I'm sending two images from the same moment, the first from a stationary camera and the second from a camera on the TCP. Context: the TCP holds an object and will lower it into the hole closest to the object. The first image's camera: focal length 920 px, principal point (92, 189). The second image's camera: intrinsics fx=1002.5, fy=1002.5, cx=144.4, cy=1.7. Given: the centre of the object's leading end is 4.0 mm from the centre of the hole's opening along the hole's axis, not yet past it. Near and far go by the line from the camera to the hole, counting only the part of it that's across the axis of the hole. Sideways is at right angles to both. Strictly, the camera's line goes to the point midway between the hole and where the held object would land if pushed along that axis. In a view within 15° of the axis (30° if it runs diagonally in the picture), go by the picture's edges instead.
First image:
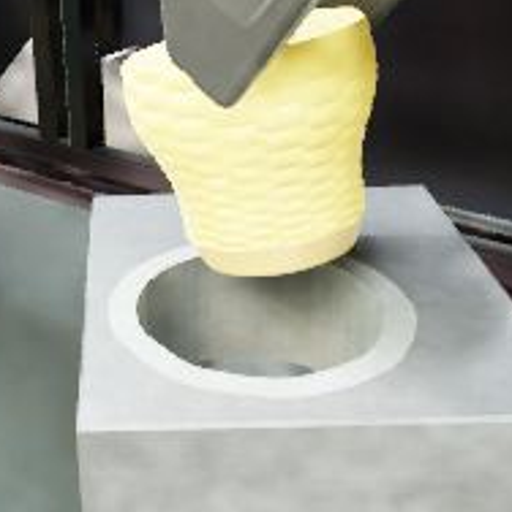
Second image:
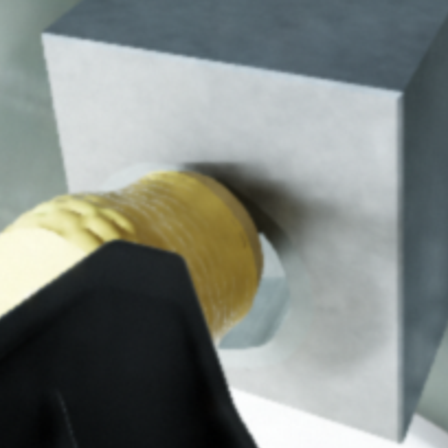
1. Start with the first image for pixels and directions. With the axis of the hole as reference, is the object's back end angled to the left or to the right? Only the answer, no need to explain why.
left
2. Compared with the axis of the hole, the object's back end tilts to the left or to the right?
left
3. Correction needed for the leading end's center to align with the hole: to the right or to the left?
left
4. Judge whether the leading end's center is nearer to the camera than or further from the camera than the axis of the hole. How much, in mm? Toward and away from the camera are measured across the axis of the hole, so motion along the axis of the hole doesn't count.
further, 12.8 mm
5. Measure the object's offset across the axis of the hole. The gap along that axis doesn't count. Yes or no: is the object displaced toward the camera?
No
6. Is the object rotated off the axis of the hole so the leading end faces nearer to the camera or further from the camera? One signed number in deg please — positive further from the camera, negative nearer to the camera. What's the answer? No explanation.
-6
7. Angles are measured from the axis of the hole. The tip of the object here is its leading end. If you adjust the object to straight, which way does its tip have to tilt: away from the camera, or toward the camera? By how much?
Away from the camera, 6 degrees
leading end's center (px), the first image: (279, 246)
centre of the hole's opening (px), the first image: (257, 306)
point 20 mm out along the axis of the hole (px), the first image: (260, 187)
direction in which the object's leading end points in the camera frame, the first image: [0.23, 0.94, 0.26]
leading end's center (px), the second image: (205, 236)
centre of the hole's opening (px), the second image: (195, 268)
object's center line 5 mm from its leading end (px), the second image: (187, 249)
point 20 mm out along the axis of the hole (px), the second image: (142, 343)
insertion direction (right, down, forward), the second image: [0.48, -0.43, 0.77]
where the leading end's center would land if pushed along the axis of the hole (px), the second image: (215, 222)
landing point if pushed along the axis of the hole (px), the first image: (279, 268)
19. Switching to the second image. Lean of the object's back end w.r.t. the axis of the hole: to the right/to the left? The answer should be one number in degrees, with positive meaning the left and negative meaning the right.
13
